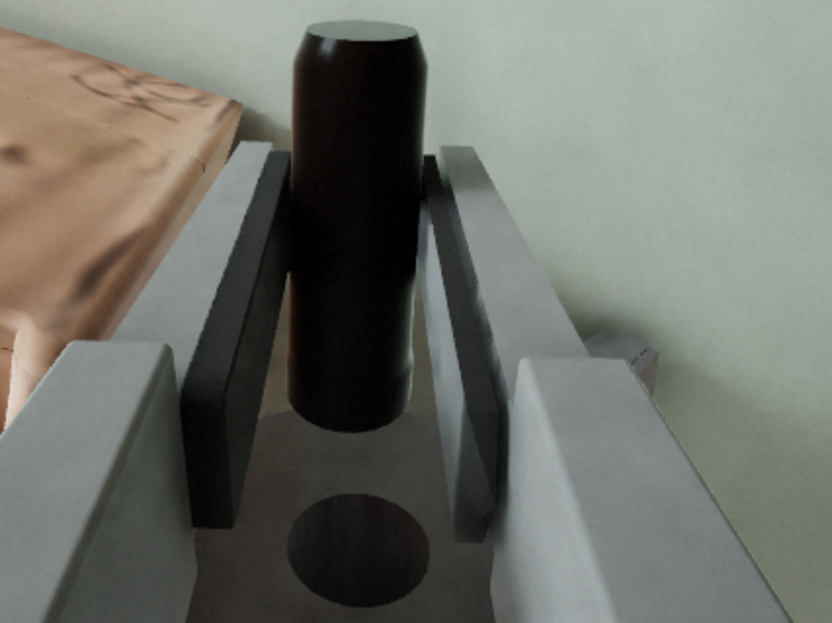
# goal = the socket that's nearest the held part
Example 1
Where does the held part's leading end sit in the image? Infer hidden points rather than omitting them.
(348,386)
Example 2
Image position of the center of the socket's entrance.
(358,544)
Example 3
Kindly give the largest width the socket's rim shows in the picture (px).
144
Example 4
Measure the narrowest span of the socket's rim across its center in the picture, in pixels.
113
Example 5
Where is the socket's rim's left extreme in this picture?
(287,539)
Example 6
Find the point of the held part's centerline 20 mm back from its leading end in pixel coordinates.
(353,252)
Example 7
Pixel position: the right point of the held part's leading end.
(410,390)
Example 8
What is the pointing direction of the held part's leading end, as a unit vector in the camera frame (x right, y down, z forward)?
[-0.02, 0.93, 0.36]
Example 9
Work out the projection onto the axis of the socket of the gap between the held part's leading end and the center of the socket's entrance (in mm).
24.3
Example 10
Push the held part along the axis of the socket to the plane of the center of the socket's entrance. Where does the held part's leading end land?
(342,543)
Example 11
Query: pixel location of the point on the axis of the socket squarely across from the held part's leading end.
(364,388)
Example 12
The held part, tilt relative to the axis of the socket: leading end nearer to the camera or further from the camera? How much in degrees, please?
8 degrees further
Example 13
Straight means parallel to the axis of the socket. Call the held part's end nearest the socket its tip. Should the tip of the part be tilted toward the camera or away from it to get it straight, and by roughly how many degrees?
Toward the camera, 8°
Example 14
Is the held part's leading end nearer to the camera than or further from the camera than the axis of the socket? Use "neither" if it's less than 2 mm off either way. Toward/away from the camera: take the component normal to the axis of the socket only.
neither
